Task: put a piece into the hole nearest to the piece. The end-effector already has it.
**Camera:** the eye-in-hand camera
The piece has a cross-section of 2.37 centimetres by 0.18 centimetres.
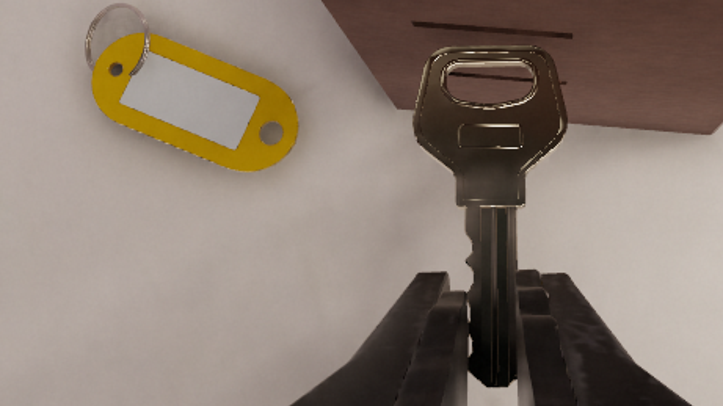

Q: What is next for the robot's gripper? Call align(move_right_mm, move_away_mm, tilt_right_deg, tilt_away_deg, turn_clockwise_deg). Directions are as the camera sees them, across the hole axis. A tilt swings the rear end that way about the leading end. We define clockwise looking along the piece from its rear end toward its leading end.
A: align(0.2, -1.7, -6, 9, -1)

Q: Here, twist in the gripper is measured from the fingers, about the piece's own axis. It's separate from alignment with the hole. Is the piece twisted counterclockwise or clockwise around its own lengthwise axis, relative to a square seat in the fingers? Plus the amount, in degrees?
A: 0°

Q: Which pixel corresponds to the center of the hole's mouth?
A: (492, 29)

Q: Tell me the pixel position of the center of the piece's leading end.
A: (489, 47)

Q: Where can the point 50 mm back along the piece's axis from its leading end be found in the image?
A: (492, 379)

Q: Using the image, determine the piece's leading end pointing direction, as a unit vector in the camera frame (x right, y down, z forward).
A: [-0.01, -0.92, 0.39]

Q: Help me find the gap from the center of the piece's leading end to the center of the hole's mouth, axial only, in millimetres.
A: 2 mm

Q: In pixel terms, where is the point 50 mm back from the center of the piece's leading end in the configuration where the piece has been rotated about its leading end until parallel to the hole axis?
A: (457, 378)

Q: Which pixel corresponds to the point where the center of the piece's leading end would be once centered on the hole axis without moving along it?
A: (490, 45)

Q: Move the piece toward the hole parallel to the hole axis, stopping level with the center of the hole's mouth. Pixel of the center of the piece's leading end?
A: (490, 32)
